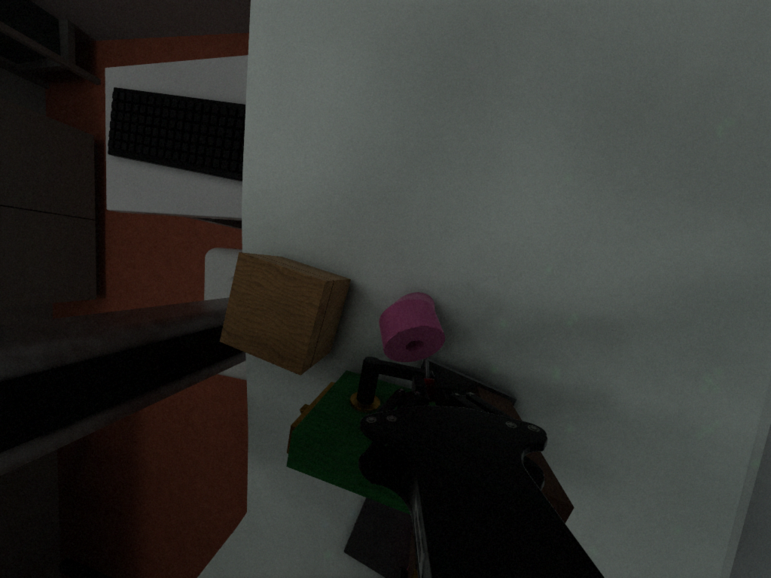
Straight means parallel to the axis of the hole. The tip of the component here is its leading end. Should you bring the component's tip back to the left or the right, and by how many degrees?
The left, 15°
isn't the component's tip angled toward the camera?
yes
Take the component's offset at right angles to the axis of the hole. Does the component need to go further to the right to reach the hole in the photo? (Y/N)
N
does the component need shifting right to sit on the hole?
no
